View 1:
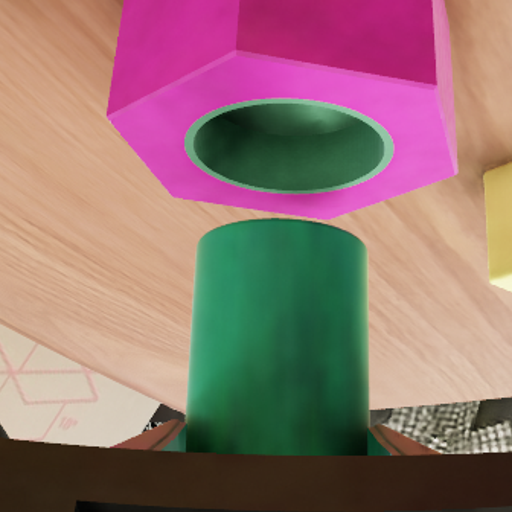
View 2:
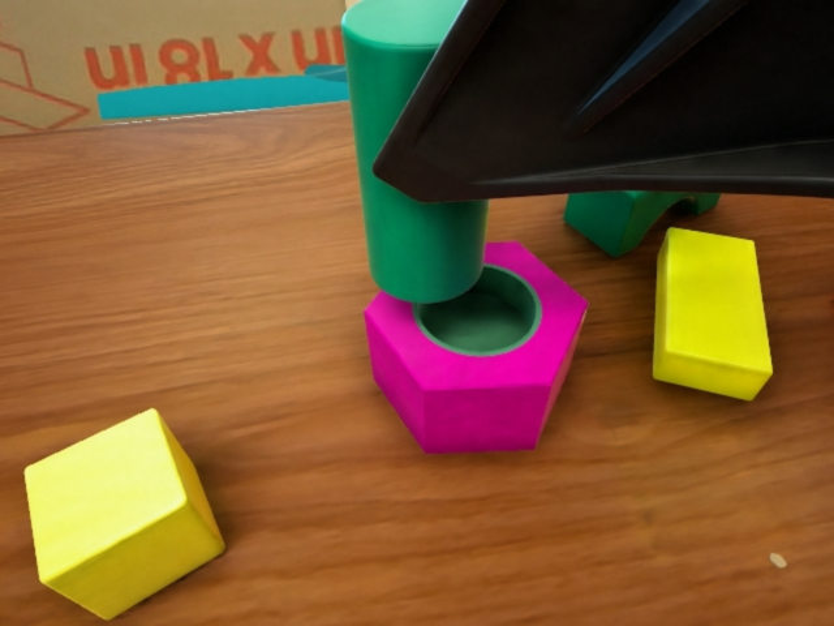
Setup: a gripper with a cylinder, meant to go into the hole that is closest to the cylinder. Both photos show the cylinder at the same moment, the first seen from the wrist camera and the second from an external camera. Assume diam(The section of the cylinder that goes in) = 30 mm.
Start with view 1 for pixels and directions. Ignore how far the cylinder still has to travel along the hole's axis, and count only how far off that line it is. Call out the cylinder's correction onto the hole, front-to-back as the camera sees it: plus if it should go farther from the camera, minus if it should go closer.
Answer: -14.1 mm
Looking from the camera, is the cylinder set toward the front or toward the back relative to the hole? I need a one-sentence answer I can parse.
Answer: It is set toward the back.
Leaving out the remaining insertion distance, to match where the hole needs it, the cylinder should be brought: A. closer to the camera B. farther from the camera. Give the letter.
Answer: A
